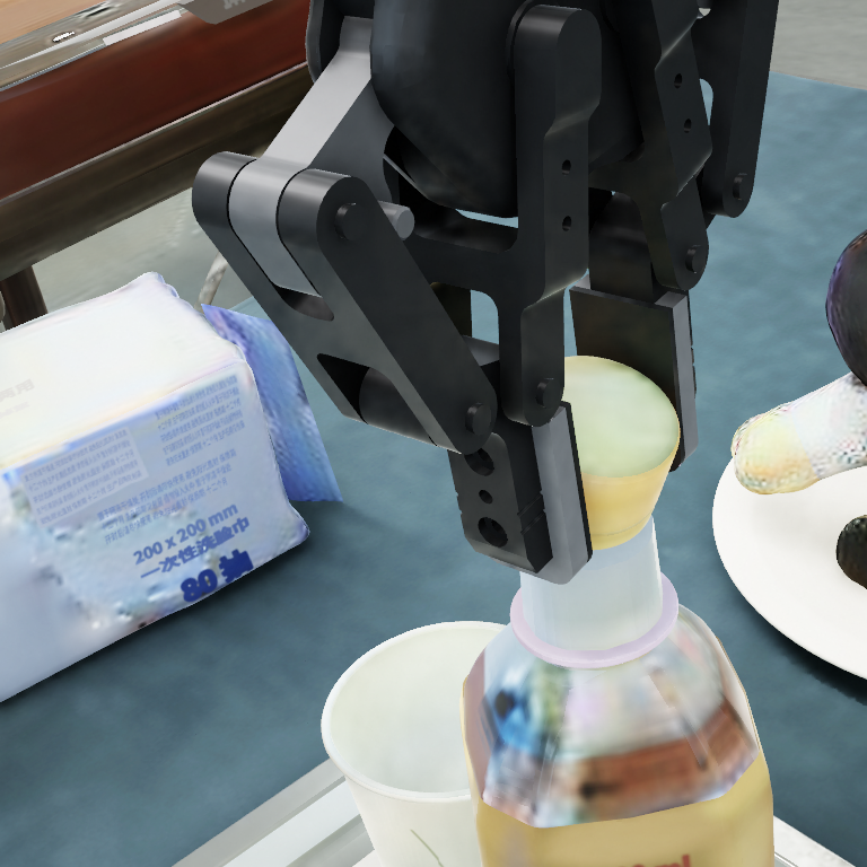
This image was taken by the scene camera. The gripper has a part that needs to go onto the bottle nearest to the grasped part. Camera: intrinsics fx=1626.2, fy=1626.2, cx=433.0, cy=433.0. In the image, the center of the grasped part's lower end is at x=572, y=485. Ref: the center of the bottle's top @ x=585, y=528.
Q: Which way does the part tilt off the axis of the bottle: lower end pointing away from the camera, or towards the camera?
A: away

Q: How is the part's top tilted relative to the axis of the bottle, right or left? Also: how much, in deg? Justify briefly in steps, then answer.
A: Lower end at x=572, y=485
20 mm back along its center line: x=596, y=416
If it were straight, that would be at x=561, y=398
The difference has a component of 32.2 px right
At about 5.39 px/mm, that's 32.2 / 5.39 = 6.0 mm
Its top leans asin(6.0 / 20) = 17° that way, so its lower end points left
Answer: right, 17 degrees

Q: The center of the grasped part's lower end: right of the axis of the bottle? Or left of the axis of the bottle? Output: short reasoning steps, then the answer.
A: Lower end at x=572, y=485, bottle at x=585, y=528
Gap along the axis ≈ 9.4 mm
Pushed straight on, it lands at x=577, y=524
Its miss has a component of 6.9 px left
Scale that way ≈ 5.11 px/mm
Offset = 6.9 / 5.11 = 1.4 mm
Answer: left

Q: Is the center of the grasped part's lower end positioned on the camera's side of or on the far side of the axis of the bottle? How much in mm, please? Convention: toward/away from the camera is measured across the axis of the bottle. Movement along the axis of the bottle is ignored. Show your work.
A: Lower end at x=572, y=485, bottle at x=585, y=528
Gap along the axis ≈ 9.4 mm
Pushed straight on, it lands at x=577, y=524
Its miss has a component of 5.0 px away from the camera
Scale that way ≈ 3.01 px/mm
Offset = 5.0 / 3.01 = 1.7 mm
Answer: far side, 1.7 mm
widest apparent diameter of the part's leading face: 166 px
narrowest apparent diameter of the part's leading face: 121 px
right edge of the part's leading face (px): x=652, y=491
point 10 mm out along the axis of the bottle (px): x=580, y=487
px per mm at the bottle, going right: 5.1
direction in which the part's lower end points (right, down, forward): [-0.15, 0.67, 0.73]
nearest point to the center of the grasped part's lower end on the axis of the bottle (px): x=580, y=489
